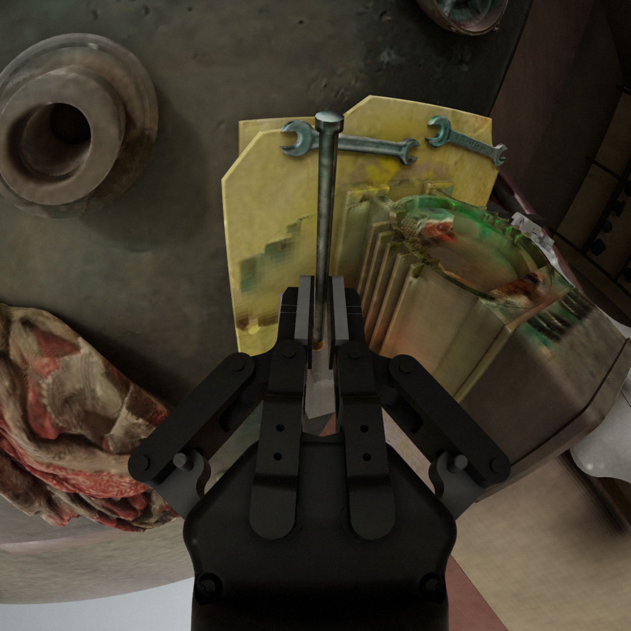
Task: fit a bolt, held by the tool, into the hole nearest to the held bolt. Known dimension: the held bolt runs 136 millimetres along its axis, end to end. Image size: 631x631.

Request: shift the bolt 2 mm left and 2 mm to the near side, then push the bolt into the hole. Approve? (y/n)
No. Swing the bolt's back end 2 degrees right and 14 degrees to the far side, pivoting on its leading end. Then make that move, and guide it straight in.
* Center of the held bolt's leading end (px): (318, 338)
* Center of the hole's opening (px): (315, 343)
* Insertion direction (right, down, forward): [-0.09, 0.70, 0.71]
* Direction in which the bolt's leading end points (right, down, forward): [-0.02, 0.51, 0.86]
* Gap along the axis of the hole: 3 mm
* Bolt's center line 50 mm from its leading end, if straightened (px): (327, 273)
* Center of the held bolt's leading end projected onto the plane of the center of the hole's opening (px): (318, 341)
